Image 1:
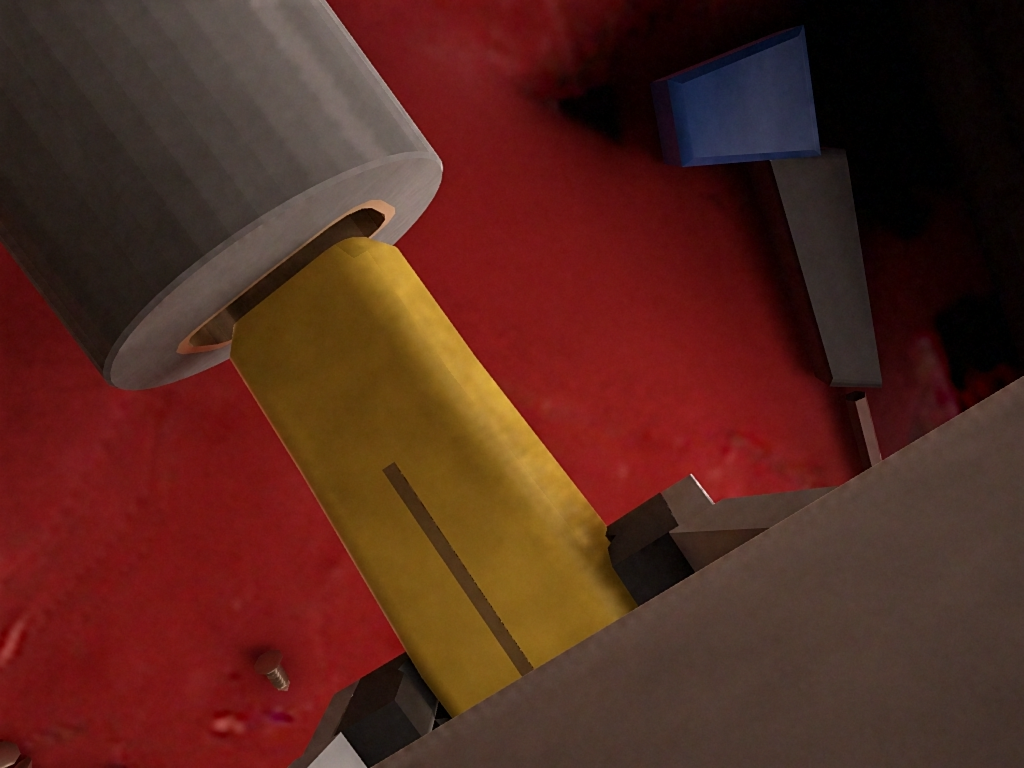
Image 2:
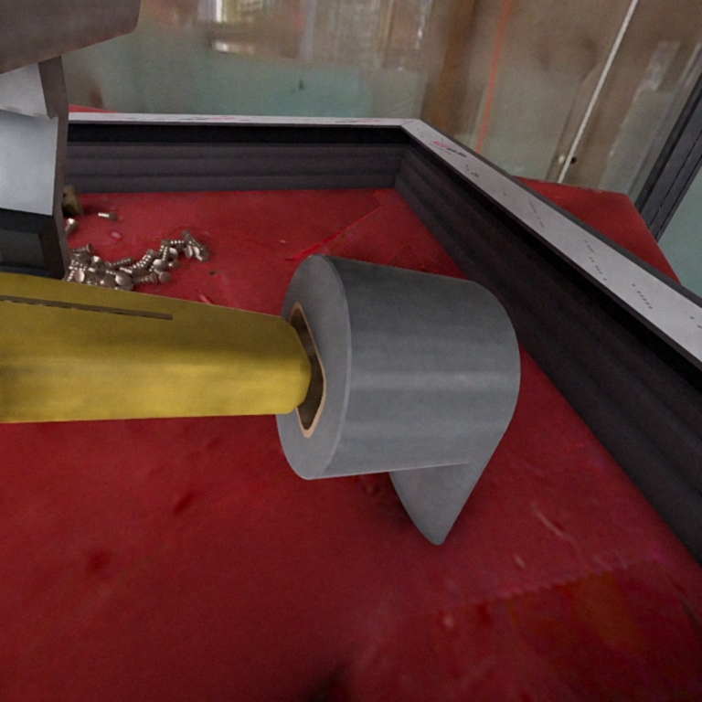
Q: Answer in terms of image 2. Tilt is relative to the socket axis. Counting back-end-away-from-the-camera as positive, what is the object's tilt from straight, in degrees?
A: 2 degrees
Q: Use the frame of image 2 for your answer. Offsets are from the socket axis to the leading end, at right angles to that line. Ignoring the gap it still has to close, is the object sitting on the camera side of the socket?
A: Yes
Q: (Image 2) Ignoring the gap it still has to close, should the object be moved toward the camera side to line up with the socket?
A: No
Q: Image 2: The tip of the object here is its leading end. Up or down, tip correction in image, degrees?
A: Up 2°
